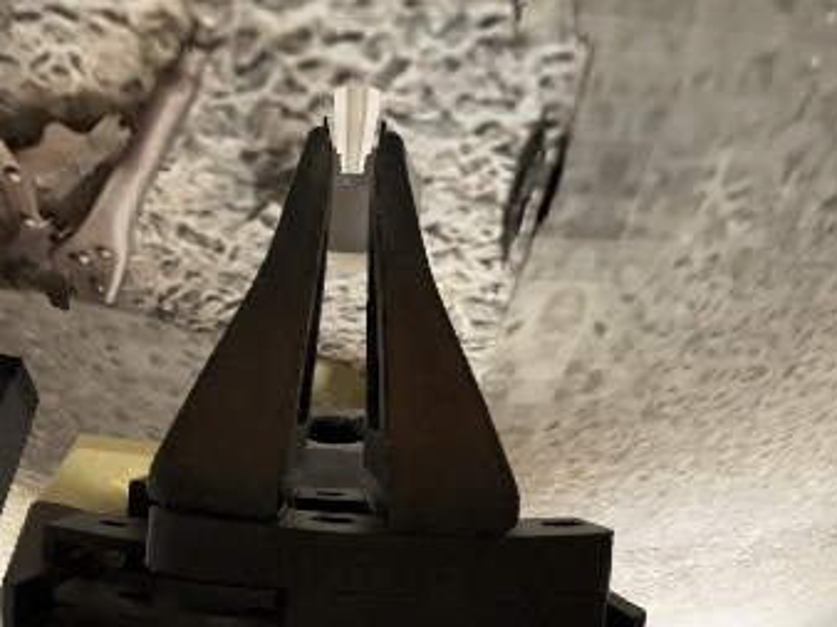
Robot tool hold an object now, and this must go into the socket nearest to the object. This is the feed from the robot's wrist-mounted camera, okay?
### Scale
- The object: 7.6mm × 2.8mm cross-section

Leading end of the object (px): (352, 167)
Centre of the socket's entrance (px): (353, 174)
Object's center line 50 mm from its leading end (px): (355, 118)
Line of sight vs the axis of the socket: 19.7°
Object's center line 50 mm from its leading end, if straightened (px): (296, 96)
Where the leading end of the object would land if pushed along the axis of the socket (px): (361, 180)
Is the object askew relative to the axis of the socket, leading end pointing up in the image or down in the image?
Up
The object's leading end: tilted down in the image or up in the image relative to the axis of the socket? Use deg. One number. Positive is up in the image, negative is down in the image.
6.0
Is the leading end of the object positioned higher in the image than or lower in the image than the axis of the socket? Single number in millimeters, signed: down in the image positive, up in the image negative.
1.8
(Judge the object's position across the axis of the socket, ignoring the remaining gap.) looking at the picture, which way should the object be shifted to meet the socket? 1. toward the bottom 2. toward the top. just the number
2
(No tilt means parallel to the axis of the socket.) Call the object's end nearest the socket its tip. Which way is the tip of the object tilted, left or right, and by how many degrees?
Left, 12.8 degrees
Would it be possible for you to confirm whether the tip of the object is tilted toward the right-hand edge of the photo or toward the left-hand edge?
It is tilted toward the left-hand edge.
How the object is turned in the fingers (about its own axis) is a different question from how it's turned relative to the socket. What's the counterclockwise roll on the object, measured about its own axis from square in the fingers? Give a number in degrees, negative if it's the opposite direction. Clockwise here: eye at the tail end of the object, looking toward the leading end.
0.7
